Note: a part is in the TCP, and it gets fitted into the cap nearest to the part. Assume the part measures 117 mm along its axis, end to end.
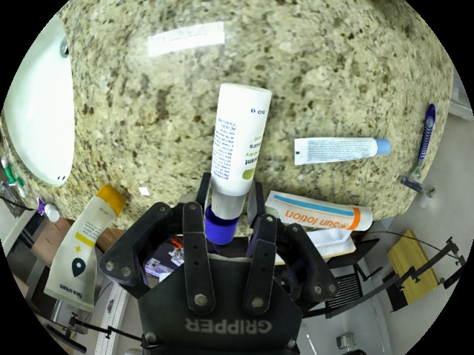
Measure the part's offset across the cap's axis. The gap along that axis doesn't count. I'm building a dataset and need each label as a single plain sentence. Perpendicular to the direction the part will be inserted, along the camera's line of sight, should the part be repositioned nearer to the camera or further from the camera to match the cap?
It should be repositioned nearer to the camera.
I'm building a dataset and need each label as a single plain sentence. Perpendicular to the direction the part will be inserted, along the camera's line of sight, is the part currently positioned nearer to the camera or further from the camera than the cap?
It is positioned further from the camera.
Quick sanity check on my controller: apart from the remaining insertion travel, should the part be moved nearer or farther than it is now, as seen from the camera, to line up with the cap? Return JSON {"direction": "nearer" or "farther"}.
{"direction": "nearer"}
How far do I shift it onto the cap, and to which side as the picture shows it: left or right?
3.3 mm to the left
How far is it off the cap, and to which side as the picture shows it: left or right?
3.3 mm to the right
